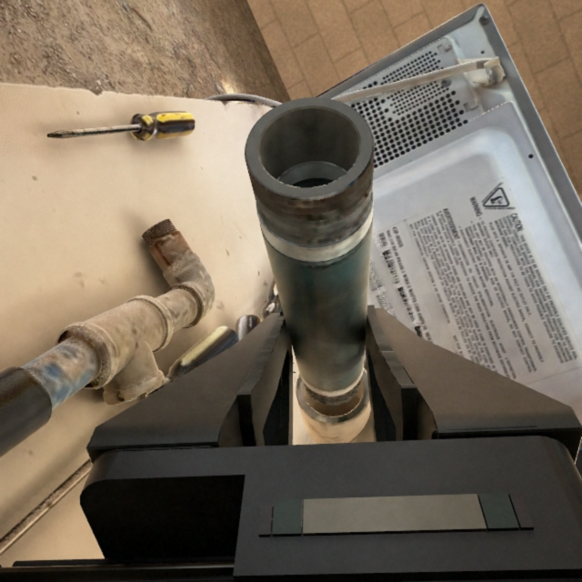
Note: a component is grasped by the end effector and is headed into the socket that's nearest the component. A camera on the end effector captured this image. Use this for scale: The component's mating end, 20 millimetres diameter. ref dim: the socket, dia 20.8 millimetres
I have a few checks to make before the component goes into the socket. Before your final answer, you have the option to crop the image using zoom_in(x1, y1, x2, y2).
zoom_in(170, 230, 420, 480)
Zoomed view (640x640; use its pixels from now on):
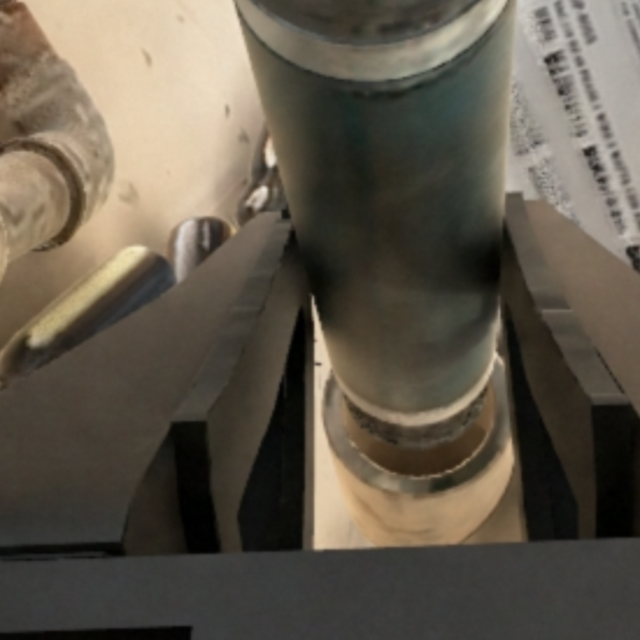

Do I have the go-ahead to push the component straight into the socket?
No. Swing the component's back end 5.5 deg away from the camera, pivoting on its leading end. Then slide it straight in.
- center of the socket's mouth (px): (417, 403)
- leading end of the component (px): (415, 378)
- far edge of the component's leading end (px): (407, 309)
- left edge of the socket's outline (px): (343, 411)
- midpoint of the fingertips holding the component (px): (401, 247)
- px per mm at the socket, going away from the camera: 6.7
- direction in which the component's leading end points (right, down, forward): [0.10, 0.44, 0.89]
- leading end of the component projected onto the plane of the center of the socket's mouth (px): (418, 402)
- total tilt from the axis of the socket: 5.5 deg
